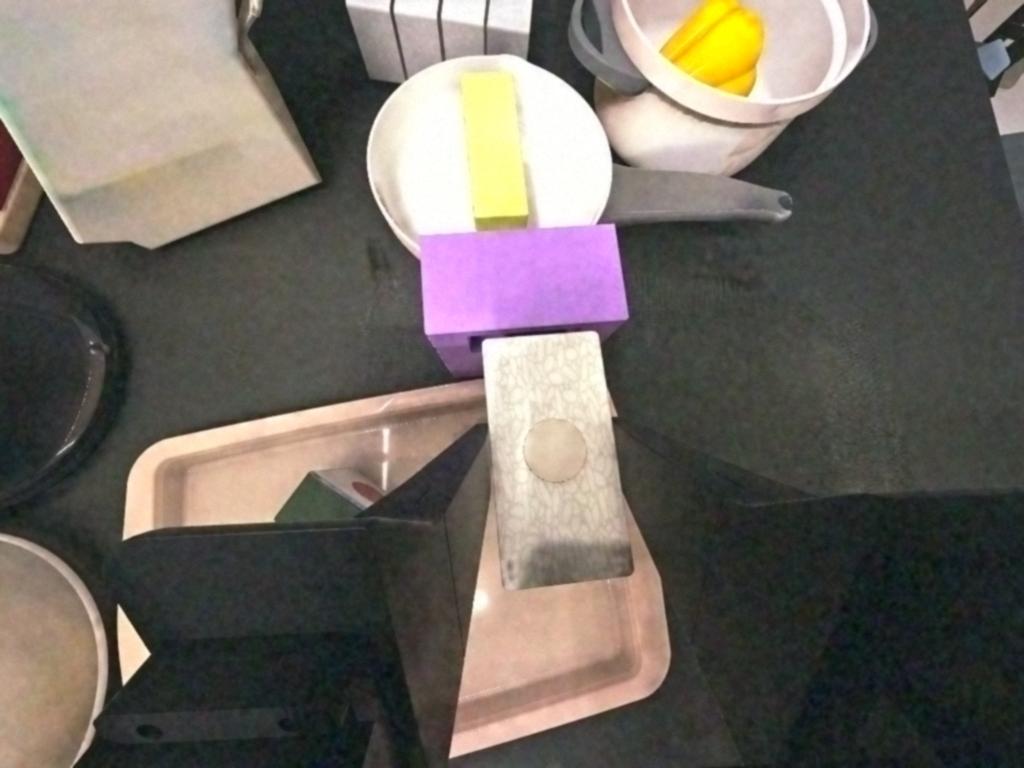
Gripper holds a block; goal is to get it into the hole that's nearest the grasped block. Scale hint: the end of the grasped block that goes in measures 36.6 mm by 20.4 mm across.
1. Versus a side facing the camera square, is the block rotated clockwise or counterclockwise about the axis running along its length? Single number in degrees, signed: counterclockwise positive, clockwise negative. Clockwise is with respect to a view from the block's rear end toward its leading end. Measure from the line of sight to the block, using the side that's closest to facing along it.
-9
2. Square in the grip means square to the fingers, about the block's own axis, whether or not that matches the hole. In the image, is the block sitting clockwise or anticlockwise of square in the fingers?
clockwise
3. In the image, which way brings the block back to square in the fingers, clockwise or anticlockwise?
anticlockwise
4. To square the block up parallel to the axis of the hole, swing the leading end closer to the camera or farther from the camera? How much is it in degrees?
Closer, 3°
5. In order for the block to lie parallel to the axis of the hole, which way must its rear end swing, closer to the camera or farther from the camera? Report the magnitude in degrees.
Farther, 3°
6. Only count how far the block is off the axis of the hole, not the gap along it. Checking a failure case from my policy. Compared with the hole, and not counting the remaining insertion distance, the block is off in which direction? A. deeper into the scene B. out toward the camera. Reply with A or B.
B
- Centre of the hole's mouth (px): x=522, y=341
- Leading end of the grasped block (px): x=536, y=344
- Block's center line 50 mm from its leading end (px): x=554, y=500
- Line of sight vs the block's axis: 72°
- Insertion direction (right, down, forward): [-0.09, -0.98, 0.16]
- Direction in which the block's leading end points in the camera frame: [-0.09, -0.97, 0.21]
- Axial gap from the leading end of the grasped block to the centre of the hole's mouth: 3.2 mm
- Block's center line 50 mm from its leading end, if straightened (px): x=553, y=498
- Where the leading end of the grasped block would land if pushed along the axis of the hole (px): x=535, y=335
